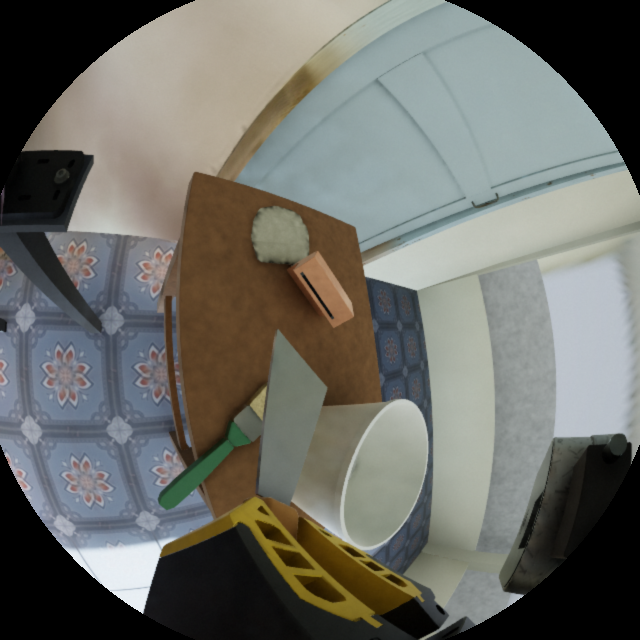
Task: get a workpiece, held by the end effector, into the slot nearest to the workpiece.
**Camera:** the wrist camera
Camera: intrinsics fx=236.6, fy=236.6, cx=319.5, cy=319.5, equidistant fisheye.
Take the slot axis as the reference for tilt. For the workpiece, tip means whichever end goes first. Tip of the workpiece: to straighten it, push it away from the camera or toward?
Away
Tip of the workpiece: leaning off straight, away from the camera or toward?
Toward
